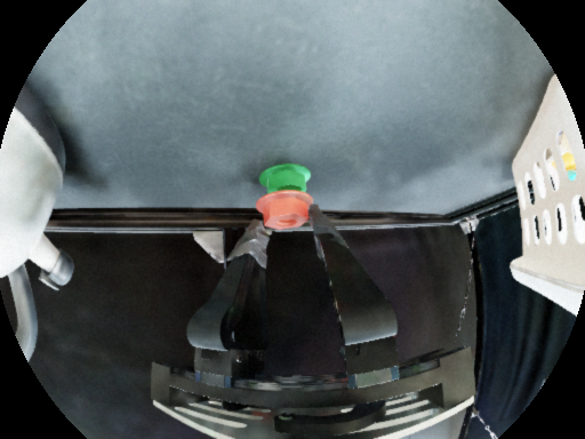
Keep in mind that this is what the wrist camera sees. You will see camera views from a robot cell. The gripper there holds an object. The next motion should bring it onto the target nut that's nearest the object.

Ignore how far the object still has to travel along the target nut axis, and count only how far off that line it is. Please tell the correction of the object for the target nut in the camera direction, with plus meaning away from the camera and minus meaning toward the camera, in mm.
+6.5 mm
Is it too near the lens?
Yes
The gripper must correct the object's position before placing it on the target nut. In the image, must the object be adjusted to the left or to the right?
To the right
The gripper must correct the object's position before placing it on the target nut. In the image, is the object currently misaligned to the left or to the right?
To the left
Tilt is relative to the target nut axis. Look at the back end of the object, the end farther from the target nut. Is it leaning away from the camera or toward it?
Toward it
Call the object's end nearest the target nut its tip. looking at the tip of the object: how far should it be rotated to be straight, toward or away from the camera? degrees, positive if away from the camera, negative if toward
-5°
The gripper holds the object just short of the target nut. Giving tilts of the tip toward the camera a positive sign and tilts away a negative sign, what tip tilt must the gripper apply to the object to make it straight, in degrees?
+5°
